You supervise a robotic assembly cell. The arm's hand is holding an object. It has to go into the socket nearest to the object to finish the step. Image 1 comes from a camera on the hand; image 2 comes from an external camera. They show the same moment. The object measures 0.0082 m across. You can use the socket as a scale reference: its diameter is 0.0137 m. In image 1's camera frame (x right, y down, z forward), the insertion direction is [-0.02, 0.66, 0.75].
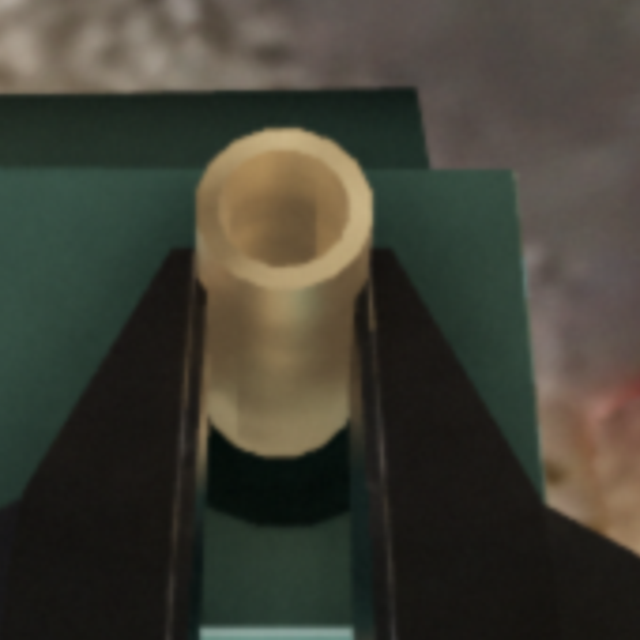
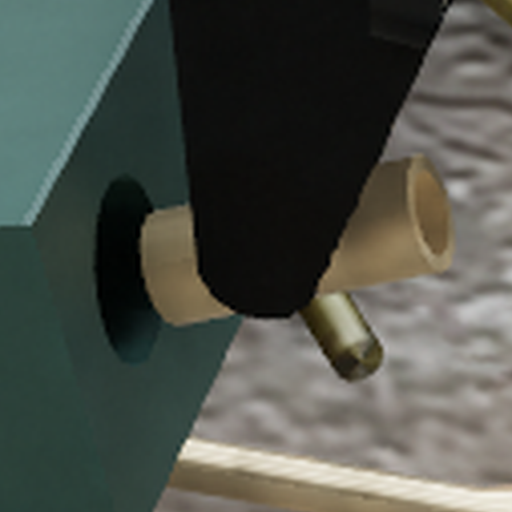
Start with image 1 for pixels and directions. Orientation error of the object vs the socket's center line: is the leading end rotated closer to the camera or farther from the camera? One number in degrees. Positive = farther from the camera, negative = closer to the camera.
8.6

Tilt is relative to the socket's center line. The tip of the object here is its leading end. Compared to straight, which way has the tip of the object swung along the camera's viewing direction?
Away from the camera
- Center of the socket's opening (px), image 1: [281, 411]
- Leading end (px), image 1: [278, 382]
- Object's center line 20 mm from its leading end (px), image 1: [283, 214]
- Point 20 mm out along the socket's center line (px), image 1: [295, 195]
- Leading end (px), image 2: [166, 268]
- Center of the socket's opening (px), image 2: [129, 270]
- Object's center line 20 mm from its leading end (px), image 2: [422, 215]
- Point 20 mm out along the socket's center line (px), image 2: [394, 256]
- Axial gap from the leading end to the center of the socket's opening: 3 mm
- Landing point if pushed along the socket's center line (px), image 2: [131, 270]
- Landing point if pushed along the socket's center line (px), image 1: [277, 409]

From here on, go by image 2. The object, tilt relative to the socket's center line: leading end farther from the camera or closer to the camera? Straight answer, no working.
Farther

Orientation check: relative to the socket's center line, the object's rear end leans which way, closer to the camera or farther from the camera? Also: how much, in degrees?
Closer, 3.2°
